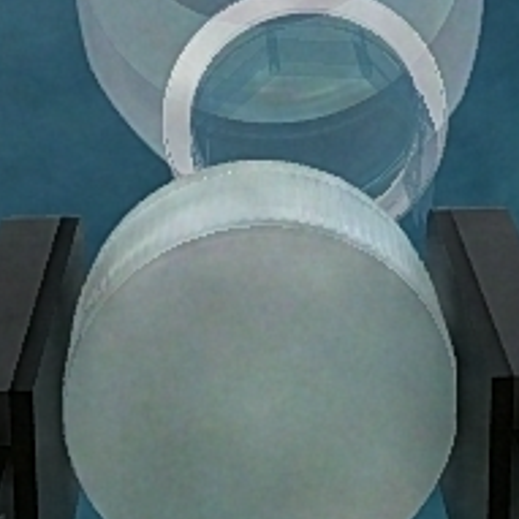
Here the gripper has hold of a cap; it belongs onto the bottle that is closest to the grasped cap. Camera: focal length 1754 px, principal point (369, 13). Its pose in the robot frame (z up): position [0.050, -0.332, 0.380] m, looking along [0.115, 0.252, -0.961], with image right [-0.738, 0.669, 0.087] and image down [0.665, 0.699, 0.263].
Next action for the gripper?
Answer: Tilt the cap's tail end 2.2 deg away from the camera, pivoting on its leading end. Move the cap 6.8 mm right and 3.9 mm toward the camera. Then slide it straight on.
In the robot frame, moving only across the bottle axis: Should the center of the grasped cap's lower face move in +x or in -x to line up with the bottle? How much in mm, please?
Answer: 7.8 mm -x
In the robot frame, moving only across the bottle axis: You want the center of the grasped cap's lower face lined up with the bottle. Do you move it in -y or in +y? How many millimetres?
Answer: 1.0 mm +y
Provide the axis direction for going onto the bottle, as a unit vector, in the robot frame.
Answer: [0.00, 0.00, -1.00]
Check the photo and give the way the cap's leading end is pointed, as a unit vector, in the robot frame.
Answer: [0.03, 0.03, -1.00]
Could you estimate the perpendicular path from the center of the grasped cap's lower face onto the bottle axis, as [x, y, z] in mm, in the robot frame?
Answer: [-7.8, 1.0, 0.0]
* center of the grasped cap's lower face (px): (257, 326)
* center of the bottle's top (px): (314, 178)
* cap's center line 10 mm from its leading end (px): (260, 375)
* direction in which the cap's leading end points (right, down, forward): [-0.09, -0.23, 0.97]
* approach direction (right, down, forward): [-0.09, -0.26, 0.96]
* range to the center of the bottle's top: 17.6 cm
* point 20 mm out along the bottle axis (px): (327, 258)
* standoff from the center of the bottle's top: 24.0 mm
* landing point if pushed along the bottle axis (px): (251, 222)
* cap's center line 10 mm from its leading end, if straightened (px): (260, 380)
